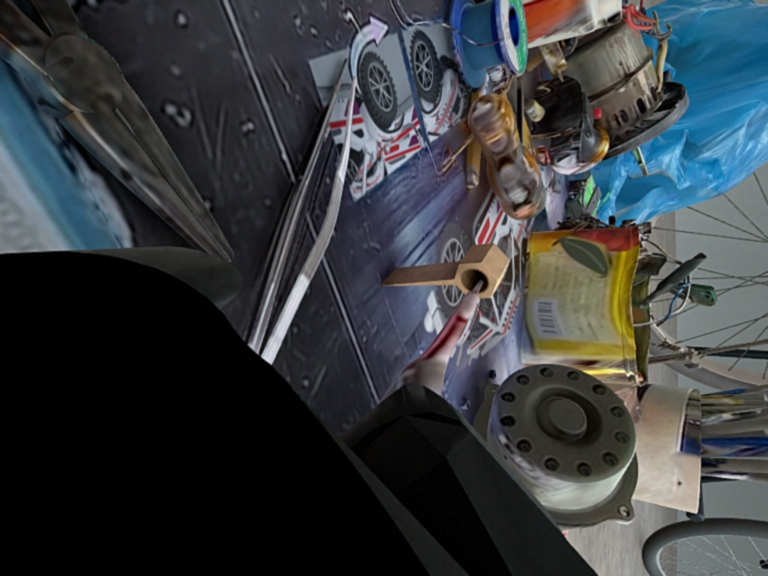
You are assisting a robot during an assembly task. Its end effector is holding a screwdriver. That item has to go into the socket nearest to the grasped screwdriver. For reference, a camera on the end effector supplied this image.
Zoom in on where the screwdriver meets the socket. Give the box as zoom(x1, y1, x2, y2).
zoom(410, 260, 510, 360)
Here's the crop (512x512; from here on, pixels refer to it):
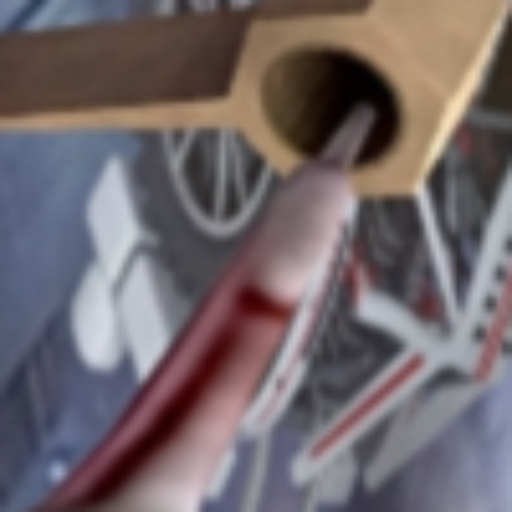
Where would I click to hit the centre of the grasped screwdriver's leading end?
(366, 109)
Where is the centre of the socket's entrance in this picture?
(332, 108)
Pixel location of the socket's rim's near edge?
(362, 60)
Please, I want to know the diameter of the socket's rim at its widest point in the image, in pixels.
137
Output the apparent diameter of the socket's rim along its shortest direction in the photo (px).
109
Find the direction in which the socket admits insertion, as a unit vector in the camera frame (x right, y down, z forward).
[0.46, -0.52, 0.72]
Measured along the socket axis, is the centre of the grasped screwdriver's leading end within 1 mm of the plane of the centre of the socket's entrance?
Yes
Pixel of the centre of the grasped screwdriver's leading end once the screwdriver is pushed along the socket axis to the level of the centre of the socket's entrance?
(368, 105)
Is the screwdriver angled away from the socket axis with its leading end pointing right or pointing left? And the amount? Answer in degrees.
1° left
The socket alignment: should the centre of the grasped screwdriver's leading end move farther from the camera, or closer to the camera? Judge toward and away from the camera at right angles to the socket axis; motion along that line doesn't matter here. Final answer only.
Farther
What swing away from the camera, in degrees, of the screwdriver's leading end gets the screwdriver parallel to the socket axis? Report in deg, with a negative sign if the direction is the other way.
0
